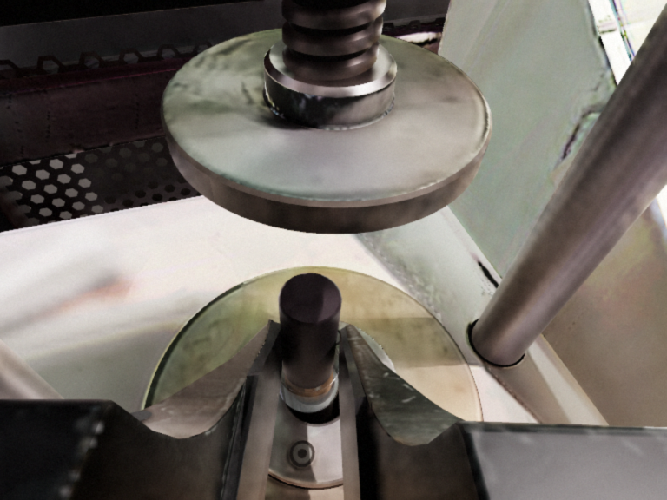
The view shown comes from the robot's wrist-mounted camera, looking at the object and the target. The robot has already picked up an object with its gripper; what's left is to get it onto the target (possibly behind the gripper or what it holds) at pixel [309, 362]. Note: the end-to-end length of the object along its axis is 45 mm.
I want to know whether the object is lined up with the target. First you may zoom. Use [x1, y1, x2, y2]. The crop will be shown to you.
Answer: [200, 230, 410, 440]
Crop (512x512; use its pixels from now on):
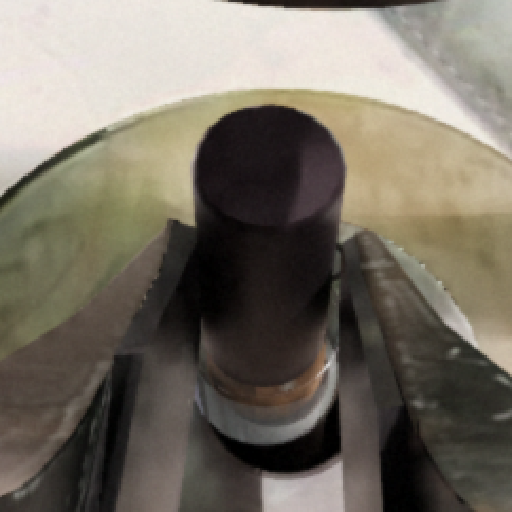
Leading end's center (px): (264, 330)
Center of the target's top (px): (266, 323)
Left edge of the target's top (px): (185, 323)
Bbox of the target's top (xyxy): [187, 253, 346, 401]
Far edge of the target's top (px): (268, 252)
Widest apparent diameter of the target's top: 161 px
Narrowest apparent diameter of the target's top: 148 px
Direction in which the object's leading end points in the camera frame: [-0.06, 0.63, 0.77]
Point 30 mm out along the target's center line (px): (268, 218)
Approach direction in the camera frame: [-0.05, 0.65, 0.76]
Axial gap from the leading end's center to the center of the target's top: 2.3 mm
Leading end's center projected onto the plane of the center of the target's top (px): (264, 337)
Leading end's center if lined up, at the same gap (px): (266, 316)
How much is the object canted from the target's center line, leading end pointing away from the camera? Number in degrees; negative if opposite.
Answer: +1
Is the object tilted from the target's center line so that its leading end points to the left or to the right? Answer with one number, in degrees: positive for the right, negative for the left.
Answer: 0
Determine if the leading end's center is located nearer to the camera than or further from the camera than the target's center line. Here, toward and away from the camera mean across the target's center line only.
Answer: Nearer
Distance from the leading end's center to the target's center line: 2.2 mm
